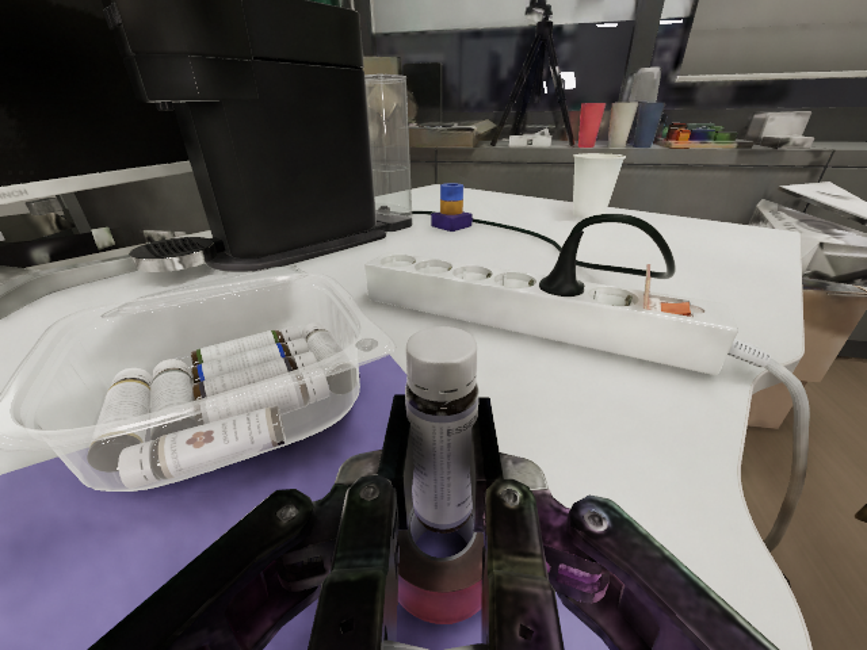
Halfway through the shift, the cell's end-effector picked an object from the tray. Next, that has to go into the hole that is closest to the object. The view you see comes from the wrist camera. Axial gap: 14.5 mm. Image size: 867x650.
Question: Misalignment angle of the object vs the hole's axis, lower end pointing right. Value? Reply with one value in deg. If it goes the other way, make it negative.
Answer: 1

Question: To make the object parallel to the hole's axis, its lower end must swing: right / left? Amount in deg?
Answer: Left, 1 deg

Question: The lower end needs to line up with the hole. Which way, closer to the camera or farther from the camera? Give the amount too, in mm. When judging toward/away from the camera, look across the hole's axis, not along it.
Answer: Farther, 1.7 mm

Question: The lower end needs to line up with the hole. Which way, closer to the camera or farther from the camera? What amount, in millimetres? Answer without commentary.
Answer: Farther, 1.7 mm

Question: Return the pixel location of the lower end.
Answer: (443, 506)

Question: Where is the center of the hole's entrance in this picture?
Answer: (442, 524)

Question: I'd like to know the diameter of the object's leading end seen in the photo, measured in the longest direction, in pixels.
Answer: 58 px

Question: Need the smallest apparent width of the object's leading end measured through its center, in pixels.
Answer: 53 px

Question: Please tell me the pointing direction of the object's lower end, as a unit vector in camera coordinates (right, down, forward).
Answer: [0.02, 0.87, 0.49]

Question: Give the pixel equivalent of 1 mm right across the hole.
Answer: 2.4

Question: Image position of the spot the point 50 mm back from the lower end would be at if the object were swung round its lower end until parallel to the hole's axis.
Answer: (444, 411)

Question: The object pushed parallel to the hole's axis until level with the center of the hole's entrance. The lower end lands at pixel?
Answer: (442, 528)
